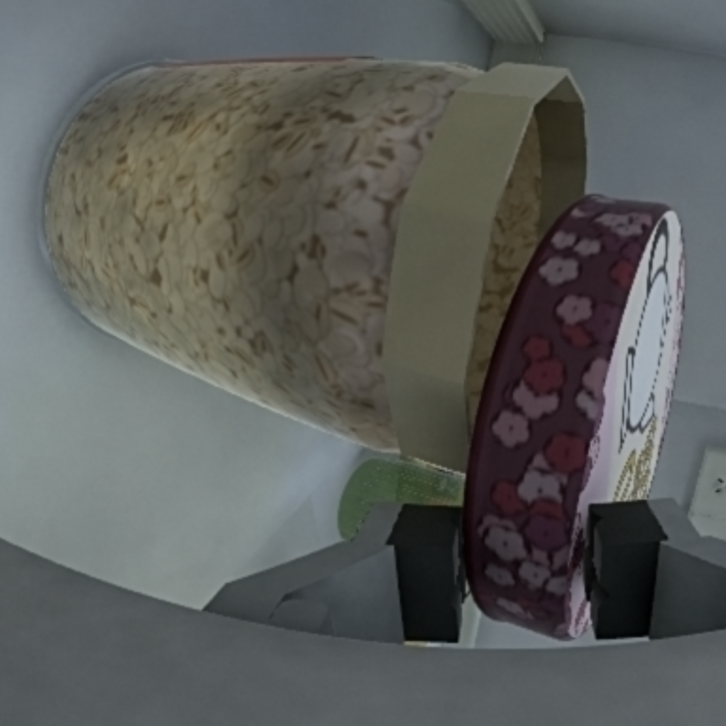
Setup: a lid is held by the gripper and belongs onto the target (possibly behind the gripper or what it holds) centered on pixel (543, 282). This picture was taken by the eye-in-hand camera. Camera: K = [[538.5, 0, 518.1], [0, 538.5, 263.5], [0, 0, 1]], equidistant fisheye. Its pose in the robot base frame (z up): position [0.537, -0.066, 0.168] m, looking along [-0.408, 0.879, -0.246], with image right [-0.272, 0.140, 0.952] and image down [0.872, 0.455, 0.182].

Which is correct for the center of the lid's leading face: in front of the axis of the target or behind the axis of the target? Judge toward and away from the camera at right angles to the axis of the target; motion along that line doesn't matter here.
behind
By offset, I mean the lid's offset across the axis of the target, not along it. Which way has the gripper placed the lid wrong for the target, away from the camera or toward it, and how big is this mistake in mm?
Away from the camera, 9.3 mm.
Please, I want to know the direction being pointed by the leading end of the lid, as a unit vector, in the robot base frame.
[-0.03, 0.18, -0.98]
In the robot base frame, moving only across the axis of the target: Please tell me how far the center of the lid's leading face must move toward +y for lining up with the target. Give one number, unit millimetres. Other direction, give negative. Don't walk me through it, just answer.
-17.0
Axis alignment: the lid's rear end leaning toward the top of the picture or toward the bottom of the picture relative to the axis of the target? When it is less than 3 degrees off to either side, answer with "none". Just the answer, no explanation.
none
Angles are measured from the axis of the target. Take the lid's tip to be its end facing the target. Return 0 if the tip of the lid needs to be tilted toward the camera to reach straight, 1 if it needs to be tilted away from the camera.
0
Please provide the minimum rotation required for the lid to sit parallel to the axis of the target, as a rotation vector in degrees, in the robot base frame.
[-10, -2, 0]
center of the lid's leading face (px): [569, 412]
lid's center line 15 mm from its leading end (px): [630, 425]
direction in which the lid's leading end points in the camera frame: [-0.90, -0.12, 0.41]
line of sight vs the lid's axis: 74 degrees
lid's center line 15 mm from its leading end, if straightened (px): [630, 426]
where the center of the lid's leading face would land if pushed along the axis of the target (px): [524, 401]
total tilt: 10 degrees
